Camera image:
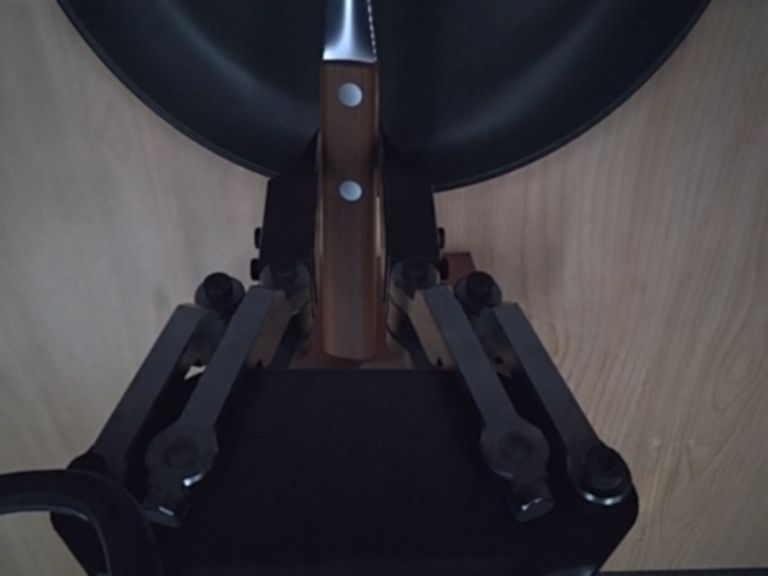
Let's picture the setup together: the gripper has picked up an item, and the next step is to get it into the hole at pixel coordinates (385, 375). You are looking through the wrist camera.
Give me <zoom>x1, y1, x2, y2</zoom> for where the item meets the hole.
<zoom>200, 160, 430, 390</zoom>
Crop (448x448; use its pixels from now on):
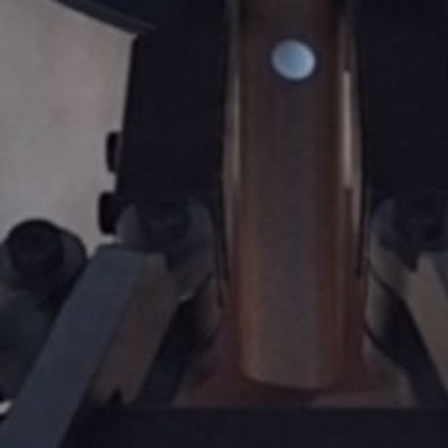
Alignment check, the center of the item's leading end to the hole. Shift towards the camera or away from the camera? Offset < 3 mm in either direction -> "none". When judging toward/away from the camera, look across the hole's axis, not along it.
none
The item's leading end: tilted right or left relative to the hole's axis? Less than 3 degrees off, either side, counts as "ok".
ok
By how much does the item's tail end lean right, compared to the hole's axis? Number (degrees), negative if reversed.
0
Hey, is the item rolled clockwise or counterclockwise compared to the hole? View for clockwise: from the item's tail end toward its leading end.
clockwise
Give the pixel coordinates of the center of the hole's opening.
(361, 419)
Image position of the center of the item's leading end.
(292, 368)
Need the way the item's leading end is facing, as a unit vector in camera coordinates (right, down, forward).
[-0.03, 0.79, 0.61]
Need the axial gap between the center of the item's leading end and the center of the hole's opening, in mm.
11.9 mm
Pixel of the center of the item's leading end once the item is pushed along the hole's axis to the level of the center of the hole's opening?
(292, 418)
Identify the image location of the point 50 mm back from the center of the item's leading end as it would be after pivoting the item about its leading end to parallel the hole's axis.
(290, 120)
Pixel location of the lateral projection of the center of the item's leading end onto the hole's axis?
(363, 369)
